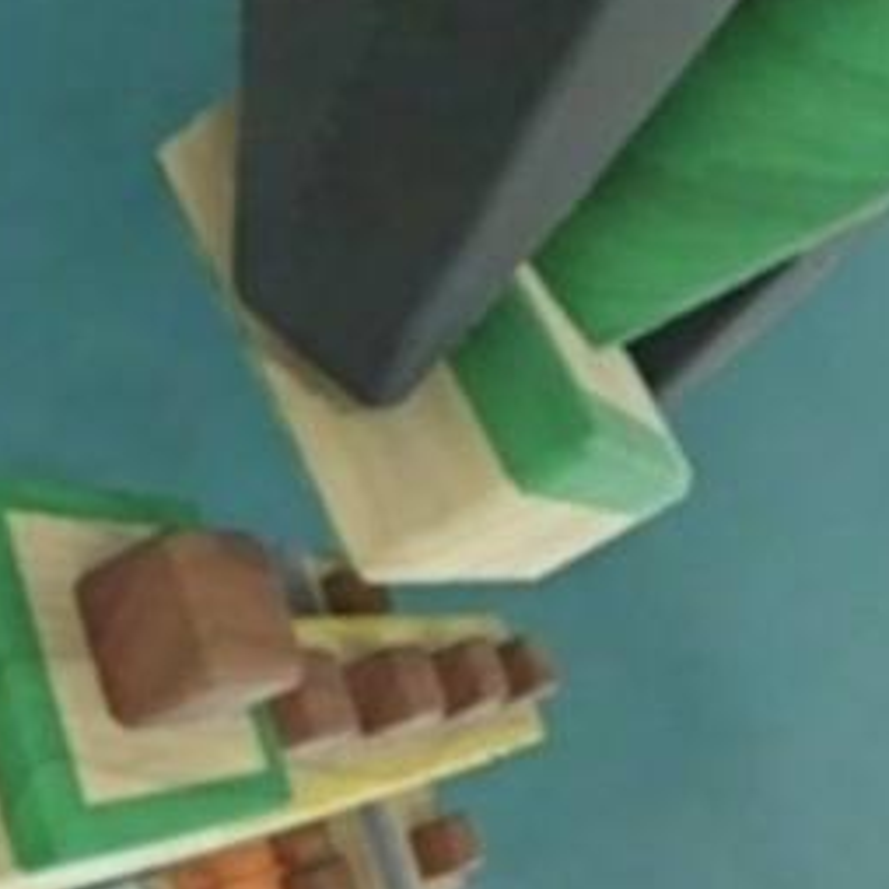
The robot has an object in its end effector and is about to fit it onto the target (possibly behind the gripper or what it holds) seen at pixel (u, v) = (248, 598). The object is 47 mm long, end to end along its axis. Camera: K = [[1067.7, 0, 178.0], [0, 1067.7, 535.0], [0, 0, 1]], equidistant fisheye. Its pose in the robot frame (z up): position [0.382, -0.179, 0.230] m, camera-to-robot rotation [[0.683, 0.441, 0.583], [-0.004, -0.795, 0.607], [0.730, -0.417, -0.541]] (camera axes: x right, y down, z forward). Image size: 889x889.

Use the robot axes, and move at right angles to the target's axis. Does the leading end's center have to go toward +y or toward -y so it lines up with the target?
-y
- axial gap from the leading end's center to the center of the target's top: 16 mm
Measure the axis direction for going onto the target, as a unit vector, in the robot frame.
[0.00, 0.00, -1.00]
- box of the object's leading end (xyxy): [141, 152, 528, 590]
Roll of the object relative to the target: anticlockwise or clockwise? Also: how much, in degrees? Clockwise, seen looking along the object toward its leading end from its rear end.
anticlockwise, 2°
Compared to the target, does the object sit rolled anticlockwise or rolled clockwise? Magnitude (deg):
anticlockwise, 2°
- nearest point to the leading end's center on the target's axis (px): (423, 508)
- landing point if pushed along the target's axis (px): (190, 486)
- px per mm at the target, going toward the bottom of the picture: 12.9
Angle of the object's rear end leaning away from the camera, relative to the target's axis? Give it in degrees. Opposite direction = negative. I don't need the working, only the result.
1
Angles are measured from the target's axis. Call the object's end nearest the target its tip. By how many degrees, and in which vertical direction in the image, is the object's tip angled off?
3° down
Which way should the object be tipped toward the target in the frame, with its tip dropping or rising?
rising
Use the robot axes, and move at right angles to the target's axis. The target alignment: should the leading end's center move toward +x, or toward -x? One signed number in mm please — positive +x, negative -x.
6
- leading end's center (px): (358, 386)
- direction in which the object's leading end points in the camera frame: [-0.71, 0.47, 0.52]
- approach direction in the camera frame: [-0.73, 0.42, 0.54]
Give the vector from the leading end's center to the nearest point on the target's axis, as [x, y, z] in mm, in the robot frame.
[6.5, -7.3, 0.0]
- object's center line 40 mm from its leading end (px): (840, 66)
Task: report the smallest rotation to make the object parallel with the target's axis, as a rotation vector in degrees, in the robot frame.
[3, 1, 0]
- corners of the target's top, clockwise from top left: (172, 518), (267, 528), (316, 671), (225, 679)
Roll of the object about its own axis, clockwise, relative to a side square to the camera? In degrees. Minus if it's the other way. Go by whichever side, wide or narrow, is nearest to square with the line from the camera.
22
